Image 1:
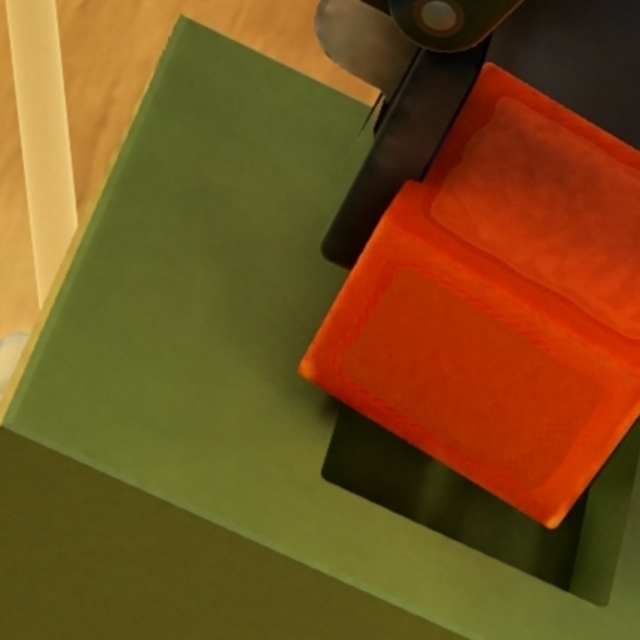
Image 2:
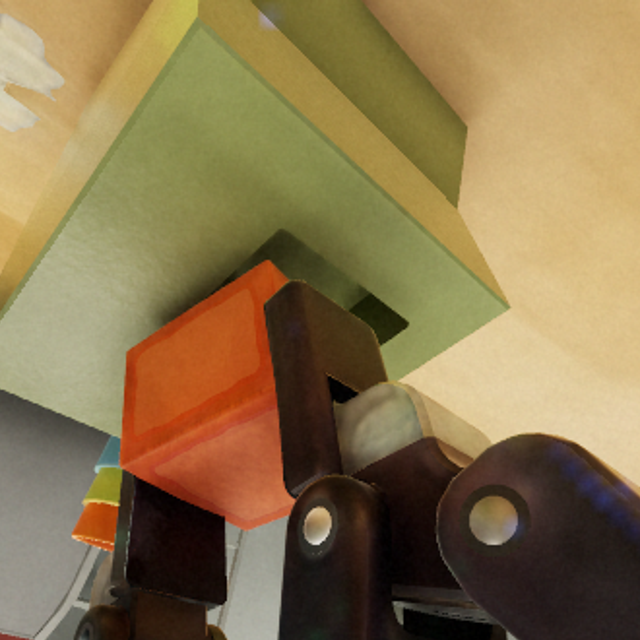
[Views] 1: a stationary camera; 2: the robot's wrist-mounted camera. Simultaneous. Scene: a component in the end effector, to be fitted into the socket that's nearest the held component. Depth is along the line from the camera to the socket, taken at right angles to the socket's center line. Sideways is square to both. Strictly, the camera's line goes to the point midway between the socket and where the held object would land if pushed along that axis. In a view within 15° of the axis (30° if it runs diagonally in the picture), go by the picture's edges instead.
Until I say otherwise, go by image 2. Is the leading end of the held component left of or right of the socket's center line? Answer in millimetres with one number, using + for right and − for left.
-8
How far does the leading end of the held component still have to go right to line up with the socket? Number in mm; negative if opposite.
8
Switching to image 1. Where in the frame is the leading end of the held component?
(479, 362)
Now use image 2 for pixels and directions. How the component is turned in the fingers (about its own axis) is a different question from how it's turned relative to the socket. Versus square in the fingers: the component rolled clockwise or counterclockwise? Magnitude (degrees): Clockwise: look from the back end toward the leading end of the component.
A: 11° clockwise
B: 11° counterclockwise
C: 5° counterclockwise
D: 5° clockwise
A
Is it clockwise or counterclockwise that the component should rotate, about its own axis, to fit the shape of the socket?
Counterclockwise
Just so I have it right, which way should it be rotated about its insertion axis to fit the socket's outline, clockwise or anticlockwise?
Anticlockwise
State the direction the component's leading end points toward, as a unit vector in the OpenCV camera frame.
[-0.05, -0.78, 0.62]
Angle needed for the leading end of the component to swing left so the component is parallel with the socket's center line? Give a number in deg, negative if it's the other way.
-1
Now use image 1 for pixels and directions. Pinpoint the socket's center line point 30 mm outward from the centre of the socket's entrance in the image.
(596, 277)
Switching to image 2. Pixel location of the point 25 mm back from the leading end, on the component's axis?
(259, 455)
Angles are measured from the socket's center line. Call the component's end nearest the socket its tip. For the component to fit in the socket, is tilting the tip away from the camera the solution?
Yes
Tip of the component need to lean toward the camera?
No
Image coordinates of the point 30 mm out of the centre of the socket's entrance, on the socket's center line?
(298, 447)
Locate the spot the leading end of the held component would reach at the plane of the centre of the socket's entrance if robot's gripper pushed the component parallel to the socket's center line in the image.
(249, 337)
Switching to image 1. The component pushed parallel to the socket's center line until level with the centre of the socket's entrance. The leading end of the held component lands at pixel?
(461, 389)
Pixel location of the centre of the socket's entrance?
(492, 436)
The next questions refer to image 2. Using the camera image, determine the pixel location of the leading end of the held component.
(250, 354)
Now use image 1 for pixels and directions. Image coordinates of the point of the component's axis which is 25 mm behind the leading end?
(560, 233)
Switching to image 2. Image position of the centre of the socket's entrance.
(283, 334)
